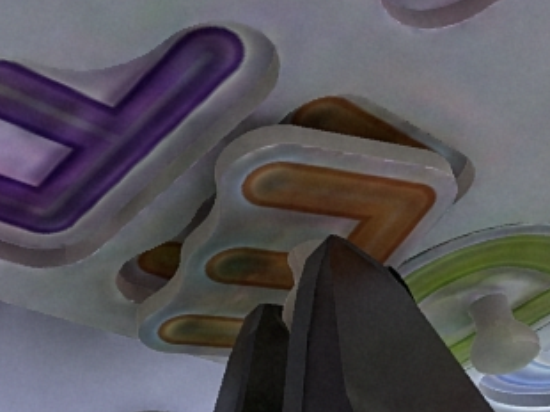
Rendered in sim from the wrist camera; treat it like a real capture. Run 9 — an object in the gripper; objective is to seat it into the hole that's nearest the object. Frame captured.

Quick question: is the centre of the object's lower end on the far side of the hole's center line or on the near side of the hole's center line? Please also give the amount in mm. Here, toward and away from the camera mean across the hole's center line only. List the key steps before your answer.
Leading end at x=282, y=252, hole at x=291, y=233
Gap along the axis ≈ 2.3 mm
Pushed straight in, it lands at x=278, y=238
Its miss has a component of 1.4 px to the far side
Scale that way ≈ 4.3 px/mm
Offset = 1.4 / 4.3 = 0.3 mm
Answer: far side, 0.3 mm

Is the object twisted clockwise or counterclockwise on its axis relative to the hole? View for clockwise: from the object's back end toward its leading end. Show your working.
Across its leading end, its midline runs from x=172, y=239 to x=381, y=263
Matched to the hole, that would run from x=190, y=216 to x=360, y=282
So it's rolled about 18° counterclockwise
Answer: counterclockwise

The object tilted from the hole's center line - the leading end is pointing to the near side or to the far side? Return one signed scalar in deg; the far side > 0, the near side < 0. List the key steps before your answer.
If it were straight, the object would be seen about 56° from end-on
It's seen about 56° from end-on
Its back end leans 56 - 56 = 0°
Answer: 0

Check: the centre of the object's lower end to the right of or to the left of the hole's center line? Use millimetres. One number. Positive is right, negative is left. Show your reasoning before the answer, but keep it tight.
Leading end at x=282, y=252, hole at x=291, y=233
Gap along the axis ≈ 2.3 mm
Pushed straight in, it lands at x=278, y=238
Its miss has a component of 13.0 px left
Scale that way ≈ 7.51 px/mm
Offset = 13.0 / 7.51 = 1.7 mm
Answer: -1.7

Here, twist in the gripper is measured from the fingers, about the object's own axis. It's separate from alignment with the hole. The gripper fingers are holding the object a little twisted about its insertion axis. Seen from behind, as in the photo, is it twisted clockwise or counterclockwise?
Counterclockwise

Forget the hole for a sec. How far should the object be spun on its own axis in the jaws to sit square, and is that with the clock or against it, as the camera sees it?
15 degrees with the clock
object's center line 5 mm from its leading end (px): x=289, y=283
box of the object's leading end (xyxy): [137, 125, 450, 343]
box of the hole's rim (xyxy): [119, 99, 473, 333]
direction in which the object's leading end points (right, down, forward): [-0.17, -0.83, 0.53]
